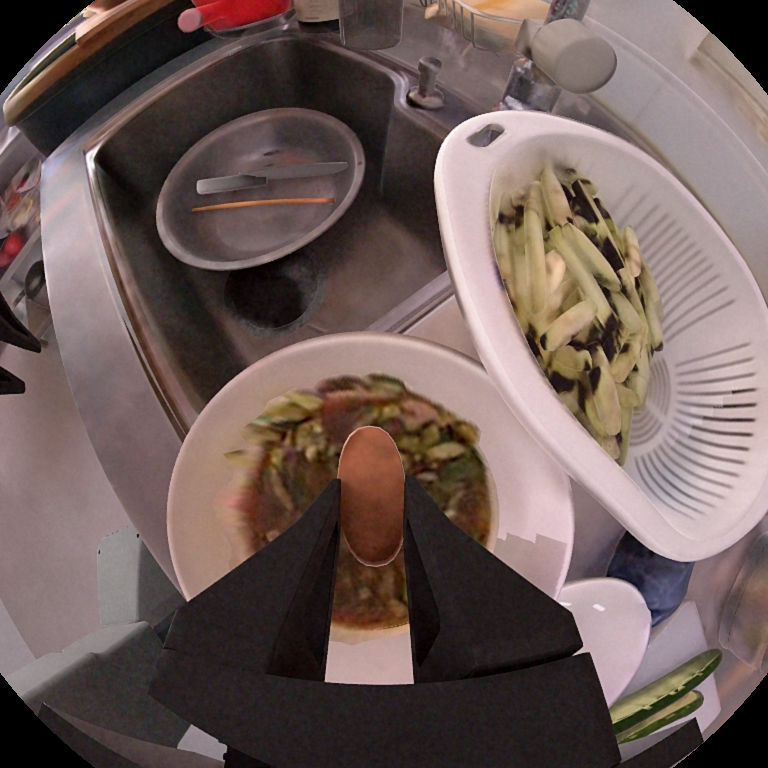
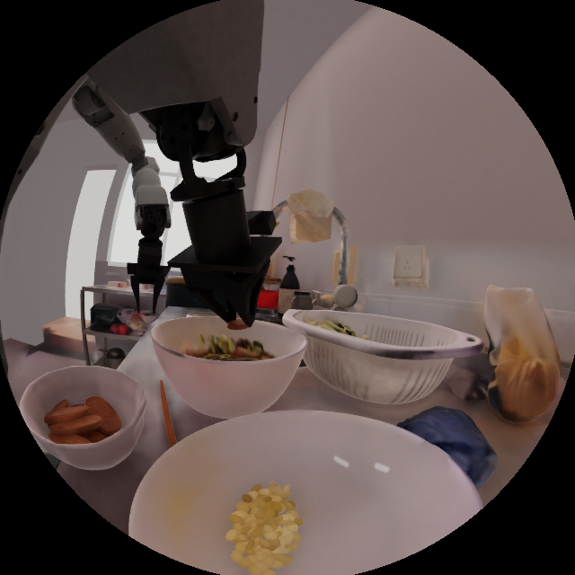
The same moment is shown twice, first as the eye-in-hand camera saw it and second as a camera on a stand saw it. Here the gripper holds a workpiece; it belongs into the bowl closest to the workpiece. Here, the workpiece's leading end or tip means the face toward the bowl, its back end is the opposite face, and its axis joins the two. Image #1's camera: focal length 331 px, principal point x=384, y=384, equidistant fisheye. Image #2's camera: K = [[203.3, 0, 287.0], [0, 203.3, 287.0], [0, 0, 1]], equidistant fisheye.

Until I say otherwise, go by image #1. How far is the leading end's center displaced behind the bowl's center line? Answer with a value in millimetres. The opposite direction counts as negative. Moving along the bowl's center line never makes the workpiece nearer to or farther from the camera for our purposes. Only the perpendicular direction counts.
-25
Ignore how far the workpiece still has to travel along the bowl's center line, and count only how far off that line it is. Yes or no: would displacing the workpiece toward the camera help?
No
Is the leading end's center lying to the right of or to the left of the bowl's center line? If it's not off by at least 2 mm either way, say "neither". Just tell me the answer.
neither
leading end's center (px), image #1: x=372, y=501
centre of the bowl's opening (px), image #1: x=367, y=560
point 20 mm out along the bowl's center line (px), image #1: x=365, y=581
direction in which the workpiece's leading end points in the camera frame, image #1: [-0.02, 0.16, 0.99]
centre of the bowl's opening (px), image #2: x=228, y=331
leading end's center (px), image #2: x=240, y=326
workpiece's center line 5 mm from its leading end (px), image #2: x=240, y=322
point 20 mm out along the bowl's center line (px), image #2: x=229, y=314
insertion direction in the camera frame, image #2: [-0.09, 1.00, 0.02]
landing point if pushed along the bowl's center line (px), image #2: x=240, y=328
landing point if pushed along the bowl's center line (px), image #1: x=372, y=499
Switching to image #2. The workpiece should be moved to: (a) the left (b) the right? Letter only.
a
